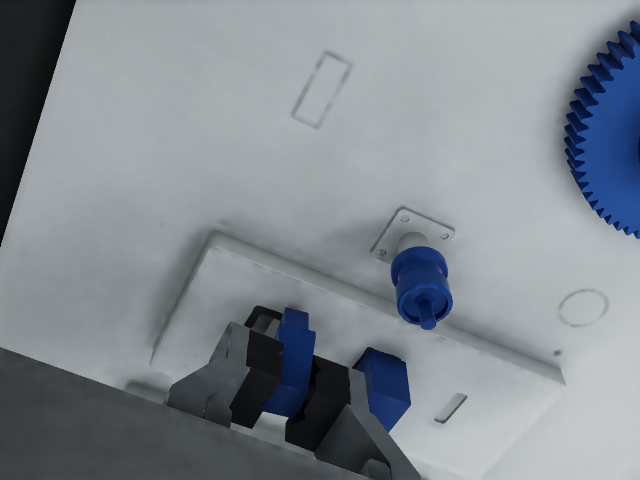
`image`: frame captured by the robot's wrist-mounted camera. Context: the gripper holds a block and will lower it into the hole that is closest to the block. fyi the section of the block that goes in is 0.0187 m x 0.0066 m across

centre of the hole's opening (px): (258, 340)
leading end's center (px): (287, 336)
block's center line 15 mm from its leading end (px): (285, 370)
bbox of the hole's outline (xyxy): [233, 313, 284, 367]
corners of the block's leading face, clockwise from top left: (285, 306), (308, 312), (289, 364), (266, 358)
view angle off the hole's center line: 43°
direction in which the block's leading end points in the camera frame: [-0.01, -0.48, 0.87]
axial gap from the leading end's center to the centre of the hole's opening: 4 mm
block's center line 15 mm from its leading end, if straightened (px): (284, 375)
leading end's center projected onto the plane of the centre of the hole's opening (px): (288, 326)
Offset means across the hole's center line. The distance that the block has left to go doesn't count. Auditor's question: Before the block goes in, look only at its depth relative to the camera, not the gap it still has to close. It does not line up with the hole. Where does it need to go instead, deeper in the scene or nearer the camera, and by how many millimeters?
Deeper in the scene, 6 mm
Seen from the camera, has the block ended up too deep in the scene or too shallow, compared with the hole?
Too shallow
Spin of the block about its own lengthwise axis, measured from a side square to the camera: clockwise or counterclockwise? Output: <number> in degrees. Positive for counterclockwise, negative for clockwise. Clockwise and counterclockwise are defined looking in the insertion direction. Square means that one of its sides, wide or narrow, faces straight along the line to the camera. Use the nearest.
-15
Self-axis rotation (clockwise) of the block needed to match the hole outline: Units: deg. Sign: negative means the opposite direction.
9
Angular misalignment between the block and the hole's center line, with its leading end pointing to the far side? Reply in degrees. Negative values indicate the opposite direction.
6
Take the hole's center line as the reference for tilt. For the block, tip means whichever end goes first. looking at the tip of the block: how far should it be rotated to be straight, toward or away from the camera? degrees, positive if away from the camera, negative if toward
-6°
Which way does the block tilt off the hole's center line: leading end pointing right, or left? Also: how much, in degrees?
0°
